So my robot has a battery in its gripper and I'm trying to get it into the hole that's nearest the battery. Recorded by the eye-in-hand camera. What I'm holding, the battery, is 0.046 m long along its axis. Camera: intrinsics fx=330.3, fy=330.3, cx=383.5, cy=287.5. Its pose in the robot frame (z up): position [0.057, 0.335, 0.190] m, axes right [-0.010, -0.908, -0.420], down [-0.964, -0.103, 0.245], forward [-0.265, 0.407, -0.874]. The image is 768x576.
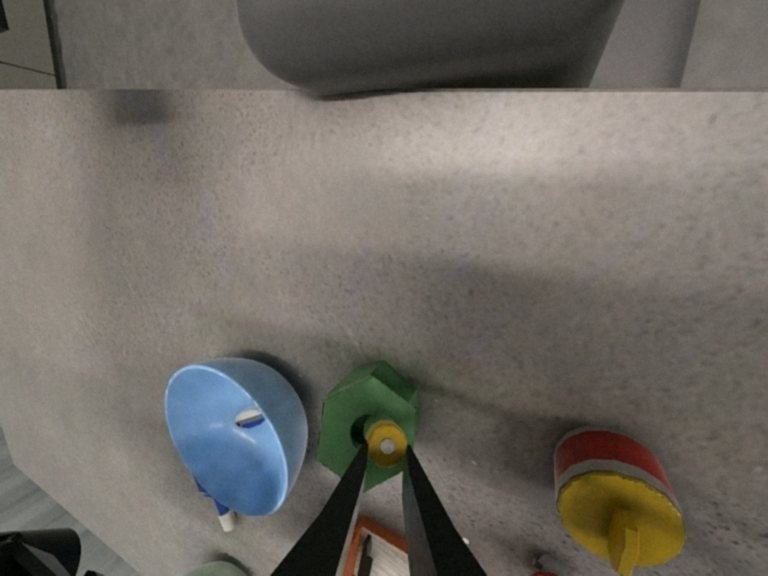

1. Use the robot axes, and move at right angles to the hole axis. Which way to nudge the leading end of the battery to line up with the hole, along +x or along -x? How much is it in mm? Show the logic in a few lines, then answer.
Move right ≈ -5.5 mm, along [-0.07, -0.85, -0.52]
Move down in the image ≈ 2.7 mm, along [-0.88, -0.19, 0.43]
x: -5.5 × -0.07 + 2.7 × -0.88 = -2.0 mm
Final answer: 2.0 mm -x

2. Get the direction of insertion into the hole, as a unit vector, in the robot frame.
[-0.46, 0.49, -0.74]

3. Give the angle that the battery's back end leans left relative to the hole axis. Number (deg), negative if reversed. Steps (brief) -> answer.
Leading end at [378, 429]
30 mm back along its center line: [384, 439]
If it were straight, that would be at [386, 442]
The difference has a component of 2.6 px left
At about 2.21 px/mm, that's 2.6 / 2.21 = 1.2 mm
Its back end leans asin(1.2 / 30) = 2° that way, so its leading end points right
Final answer: 2

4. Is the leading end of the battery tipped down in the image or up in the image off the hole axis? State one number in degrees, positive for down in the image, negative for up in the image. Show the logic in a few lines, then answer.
Leading end at [378, 429]
30 mm back along its center line: [384, 439]
If it were straight, that would be at [386, 442]
The difference has a component of 3.1 px up in the image
At about 2.4 px/mm, that's 3.1 / 2.4 = 1.3 mm
Its back end leans asin(1.3 / 30) = 2° that way, so its leading end points down in the image
Final answer: 2

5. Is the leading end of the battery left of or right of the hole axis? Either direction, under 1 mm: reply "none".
right

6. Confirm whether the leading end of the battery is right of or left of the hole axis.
right

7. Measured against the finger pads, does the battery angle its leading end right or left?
left

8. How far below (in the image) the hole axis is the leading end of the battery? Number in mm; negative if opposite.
-2.7

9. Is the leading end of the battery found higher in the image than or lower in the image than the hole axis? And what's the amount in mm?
2.7 mm higher

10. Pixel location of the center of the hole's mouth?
[367, 433]

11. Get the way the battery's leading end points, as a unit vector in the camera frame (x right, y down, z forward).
[-0.09, 0.26, 0.96]

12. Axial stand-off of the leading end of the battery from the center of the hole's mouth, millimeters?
Unclear when looking along the axis: roughly 0 to 18 mm. A look from the side would settle it.

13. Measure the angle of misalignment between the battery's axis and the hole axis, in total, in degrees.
3

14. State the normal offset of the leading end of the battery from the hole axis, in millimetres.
6.2
